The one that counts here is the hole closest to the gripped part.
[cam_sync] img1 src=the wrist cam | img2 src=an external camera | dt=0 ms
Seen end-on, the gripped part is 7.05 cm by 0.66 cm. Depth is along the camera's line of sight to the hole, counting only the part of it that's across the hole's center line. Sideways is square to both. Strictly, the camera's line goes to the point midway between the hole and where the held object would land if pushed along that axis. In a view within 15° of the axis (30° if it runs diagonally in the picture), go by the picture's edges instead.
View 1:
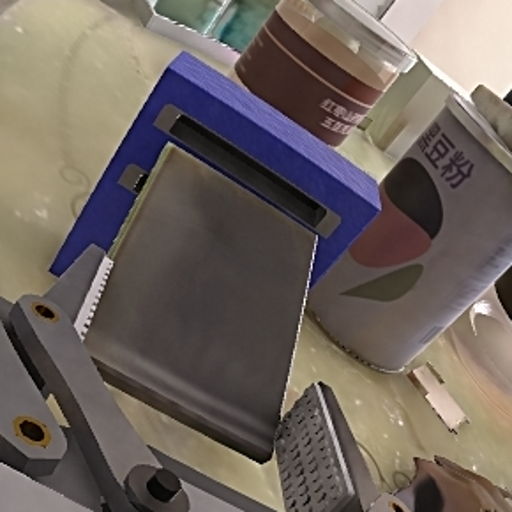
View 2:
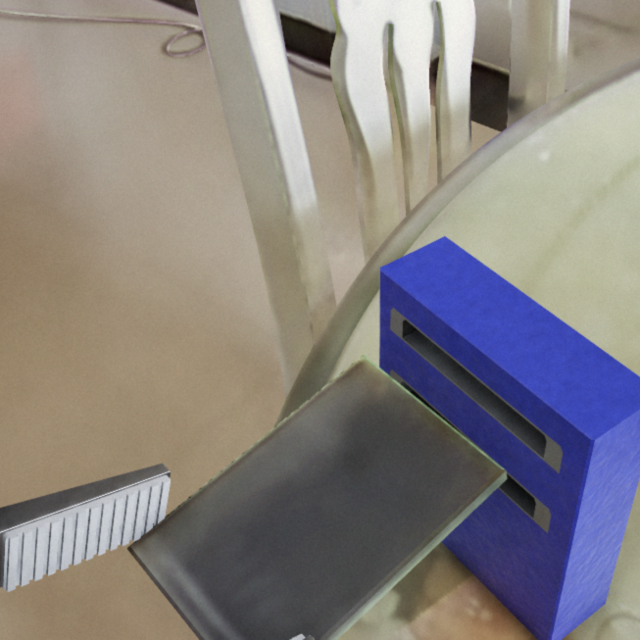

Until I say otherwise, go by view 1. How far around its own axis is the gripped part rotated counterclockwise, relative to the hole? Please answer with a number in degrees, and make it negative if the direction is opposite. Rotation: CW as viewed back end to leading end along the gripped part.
-1
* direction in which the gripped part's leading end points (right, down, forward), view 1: [0.27, -0.73, 0.63]
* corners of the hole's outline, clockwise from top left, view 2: (402, 317), (547, 437), (543, 458), (402, 337)
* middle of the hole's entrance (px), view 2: (469, 384)
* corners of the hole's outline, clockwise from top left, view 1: (180, 112), (329, 211), (314, 228), (168, 131)
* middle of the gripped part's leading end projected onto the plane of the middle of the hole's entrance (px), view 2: (469, 389)
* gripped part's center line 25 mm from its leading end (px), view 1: (228, 233)
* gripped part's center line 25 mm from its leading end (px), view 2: (377, 459)
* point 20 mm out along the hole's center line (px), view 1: (244, 190)
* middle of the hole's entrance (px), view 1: (249, 171)
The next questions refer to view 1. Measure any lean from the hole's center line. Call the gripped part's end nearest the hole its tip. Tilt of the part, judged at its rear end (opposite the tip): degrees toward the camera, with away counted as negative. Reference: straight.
-13°
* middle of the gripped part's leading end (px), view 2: (431, 412)
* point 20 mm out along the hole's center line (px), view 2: (425, 409)
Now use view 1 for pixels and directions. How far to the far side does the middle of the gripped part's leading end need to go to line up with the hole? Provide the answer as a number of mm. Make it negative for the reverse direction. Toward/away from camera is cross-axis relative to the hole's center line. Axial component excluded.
-2.4
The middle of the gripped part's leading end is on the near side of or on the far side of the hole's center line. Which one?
far side
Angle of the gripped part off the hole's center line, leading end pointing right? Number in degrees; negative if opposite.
+1
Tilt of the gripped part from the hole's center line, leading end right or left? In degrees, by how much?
1° right
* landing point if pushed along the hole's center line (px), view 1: (247, 175)
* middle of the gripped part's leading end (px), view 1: (242, 192)
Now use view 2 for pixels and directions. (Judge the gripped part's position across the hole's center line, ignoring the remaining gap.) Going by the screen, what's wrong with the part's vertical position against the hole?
It's low
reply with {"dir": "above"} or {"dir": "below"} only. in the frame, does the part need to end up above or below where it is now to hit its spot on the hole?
{"dir": "above"}
